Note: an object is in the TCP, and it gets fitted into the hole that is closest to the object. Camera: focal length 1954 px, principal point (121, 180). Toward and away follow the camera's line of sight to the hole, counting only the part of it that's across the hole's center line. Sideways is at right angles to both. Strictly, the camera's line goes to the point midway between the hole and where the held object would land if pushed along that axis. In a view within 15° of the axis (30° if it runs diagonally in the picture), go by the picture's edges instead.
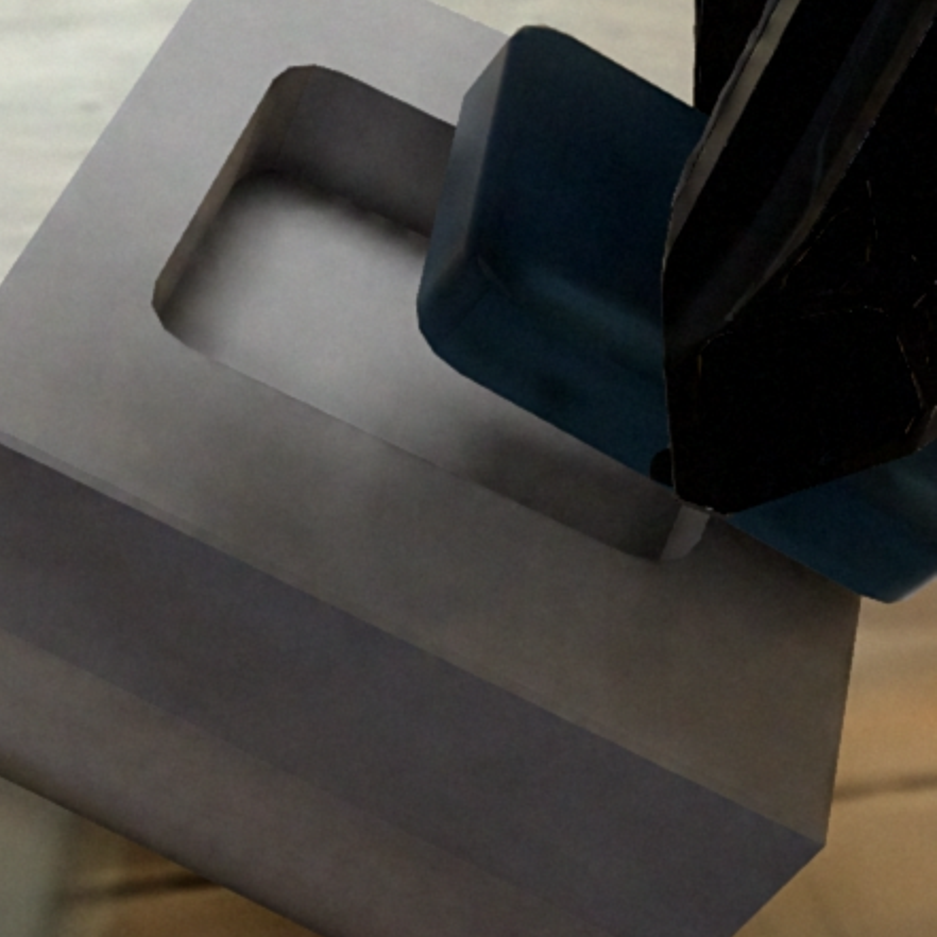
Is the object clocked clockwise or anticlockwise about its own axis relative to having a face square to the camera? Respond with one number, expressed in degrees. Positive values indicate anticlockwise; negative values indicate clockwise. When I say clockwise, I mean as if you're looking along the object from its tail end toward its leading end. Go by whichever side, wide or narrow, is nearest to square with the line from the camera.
25

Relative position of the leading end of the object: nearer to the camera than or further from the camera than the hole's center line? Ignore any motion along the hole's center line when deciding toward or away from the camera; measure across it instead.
nearer

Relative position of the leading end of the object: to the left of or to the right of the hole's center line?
right

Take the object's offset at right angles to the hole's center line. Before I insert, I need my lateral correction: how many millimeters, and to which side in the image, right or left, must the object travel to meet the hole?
20.1 mm, left

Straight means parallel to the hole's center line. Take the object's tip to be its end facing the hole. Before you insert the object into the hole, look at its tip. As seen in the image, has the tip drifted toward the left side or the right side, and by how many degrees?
The left side, 10 degrees

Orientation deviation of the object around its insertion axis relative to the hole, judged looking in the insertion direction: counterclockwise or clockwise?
counterclockwise

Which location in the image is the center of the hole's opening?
(485, 296)

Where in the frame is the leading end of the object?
(689, 336)

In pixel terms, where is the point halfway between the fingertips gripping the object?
(706, 314)

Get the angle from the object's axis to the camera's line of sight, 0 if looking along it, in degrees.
56°

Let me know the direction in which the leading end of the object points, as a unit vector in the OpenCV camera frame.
[-0.41, 0.64, 0.65]

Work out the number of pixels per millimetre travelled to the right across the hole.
9.3

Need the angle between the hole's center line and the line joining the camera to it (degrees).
47°

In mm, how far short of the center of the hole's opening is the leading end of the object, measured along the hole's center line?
11.5 mm

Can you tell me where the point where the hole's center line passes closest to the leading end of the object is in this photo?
(523, 226)

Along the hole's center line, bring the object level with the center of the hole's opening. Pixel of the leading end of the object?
(643, 405)

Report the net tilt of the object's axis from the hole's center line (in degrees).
12°
